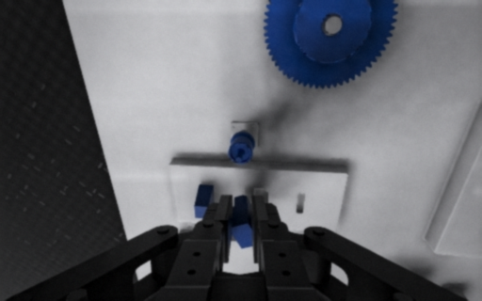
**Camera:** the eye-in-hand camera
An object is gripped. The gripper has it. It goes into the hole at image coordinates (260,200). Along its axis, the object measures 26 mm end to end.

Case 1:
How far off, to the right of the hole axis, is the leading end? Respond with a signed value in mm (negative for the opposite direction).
-11
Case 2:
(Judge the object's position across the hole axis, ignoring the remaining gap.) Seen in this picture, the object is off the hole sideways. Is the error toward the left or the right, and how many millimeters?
Toward the left, 11 mm
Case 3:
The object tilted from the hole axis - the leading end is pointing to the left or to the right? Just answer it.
Left
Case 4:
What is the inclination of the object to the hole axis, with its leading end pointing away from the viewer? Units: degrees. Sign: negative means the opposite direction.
-8
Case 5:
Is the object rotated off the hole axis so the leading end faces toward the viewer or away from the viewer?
Toward
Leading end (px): (244, 203)
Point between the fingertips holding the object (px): (241, 215)
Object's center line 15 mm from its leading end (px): (244, 221)
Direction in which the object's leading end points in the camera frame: [0.01, -0.58, 0.81]
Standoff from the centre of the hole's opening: 6 mm
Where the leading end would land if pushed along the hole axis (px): (245, 198)
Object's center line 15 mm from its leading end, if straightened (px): (242, 219)
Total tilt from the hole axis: 10°
